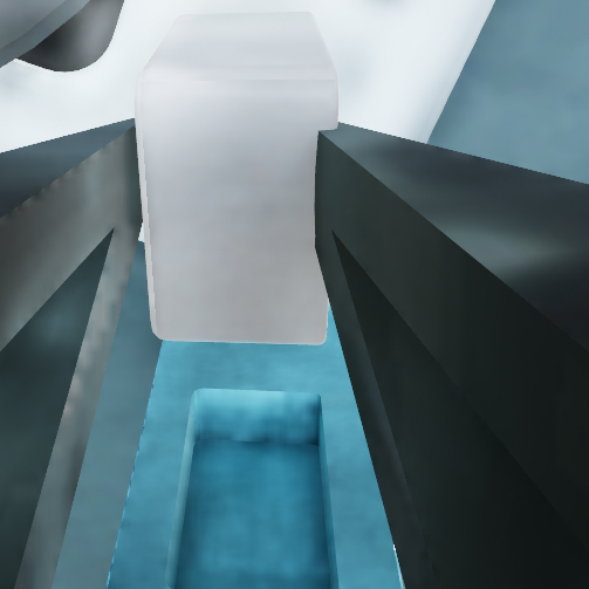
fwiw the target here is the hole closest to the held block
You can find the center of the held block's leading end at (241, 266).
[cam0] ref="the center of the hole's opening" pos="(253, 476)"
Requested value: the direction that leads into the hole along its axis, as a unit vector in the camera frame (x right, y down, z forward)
[0.03, 0.95, 0.32]
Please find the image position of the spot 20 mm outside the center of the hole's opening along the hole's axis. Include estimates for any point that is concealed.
(253, 372)
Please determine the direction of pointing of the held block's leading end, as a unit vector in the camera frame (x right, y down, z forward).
[0.04, 0.92, 0.39]
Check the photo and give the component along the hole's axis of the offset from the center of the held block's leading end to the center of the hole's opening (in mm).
38.3
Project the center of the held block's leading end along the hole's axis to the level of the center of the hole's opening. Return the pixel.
(243, 473)
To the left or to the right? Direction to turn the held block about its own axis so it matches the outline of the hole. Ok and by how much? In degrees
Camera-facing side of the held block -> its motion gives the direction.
1° left
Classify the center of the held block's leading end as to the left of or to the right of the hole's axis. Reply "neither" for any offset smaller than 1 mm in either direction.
Left
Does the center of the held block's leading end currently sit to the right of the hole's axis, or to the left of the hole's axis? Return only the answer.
Left
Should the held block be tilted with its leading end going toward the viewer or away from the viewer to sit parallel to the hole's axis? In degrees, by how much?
4° toward
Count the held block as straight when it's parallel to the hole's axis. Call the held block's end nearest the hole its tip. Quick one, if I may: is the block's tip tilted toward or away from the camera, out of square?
Away
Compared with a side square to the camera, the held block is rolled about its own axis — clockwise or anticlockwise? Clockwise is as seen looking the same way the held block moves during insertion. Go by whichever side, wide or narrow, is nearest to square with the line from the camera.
Clockwise
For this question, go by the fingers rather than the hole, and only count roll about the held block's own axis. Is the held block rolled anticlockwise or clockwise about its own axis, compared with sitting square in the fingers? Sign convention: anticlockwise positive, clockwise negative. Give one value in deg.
-1
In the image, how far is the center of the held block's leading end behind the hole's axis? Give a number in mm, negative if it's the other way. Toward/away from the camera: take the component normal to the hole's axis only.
0.4
